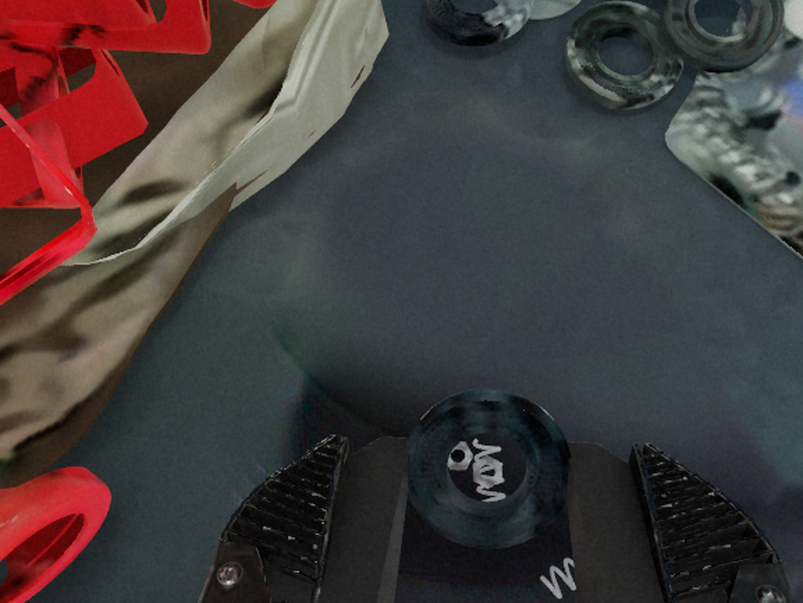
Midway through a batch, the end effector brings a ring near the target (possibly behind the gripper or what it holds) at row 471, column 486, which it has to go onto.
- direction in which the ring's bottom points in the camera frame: [0.09, -0.23, 0.97]
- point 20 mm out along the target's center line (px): (489, 464)
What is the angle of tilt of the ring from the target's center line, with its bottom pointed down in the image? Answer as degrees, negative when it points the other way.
-28
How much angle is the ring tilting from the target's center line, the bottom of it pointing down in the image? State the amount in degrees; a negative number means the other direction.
-28
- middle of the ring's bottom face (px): (486, 465)
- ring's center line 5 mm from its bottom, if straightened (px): (487, 463)
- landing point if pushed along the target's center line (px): (485, 470)
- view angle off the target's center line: 6°
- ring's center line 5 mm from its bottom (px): (486, 471)
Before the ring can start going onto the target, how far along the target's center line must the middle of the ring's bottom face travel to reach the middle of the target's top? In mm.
Can't tell exactly when looking along the axis: roughly 1 to 20 mm. A side view would help.
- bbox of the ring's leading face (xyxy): [407, 387, 568, 538]
